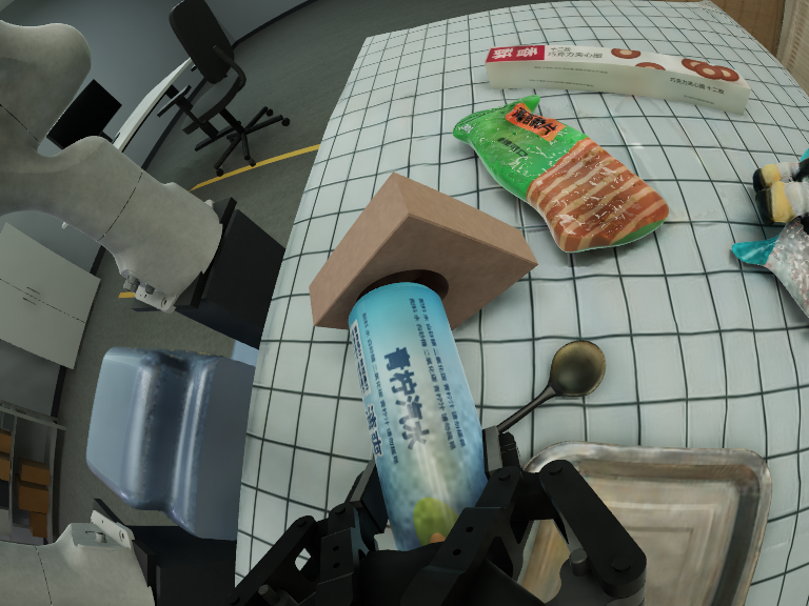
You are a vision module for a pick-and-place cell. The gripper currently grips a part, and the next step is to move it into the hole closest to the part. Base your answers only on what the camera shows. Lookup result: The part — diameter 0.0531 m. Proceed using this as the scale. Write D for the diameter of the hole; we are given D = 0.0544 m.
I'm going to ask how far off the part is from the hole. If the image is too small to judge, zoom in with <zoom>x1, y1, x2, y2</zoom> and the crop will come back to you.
<zoom>180, 130, 640, 590</zoom>
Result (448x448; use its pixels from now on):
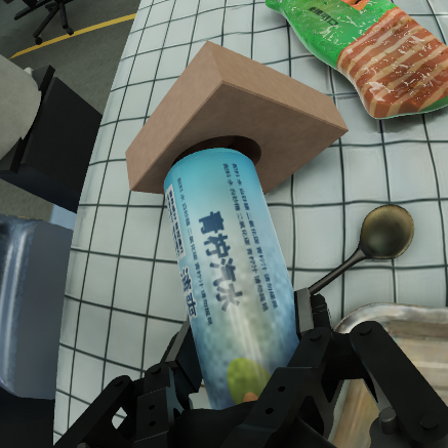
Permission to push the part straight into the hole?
No. Move the part 6.1 mm to the right. Then guide it straight in.
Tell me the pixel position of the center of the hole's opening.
[216, 164]
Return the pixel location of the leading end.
[207, 171]
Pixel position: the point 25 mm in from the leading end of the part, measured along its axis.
[217, 209]
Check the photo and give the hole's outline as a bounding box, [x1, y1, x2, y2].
[170, 135, 261, 187]
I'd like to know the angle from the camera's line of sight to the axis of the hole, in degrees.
60
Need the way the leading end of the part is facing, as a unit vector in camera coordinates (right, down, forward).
[-0.23, -0.84, 0.49]
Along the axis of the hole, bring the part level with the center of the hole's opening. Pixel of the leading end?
[206, 167]
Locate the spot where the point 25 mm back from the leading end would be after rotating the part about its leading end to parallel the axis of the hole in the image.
[218, 209]
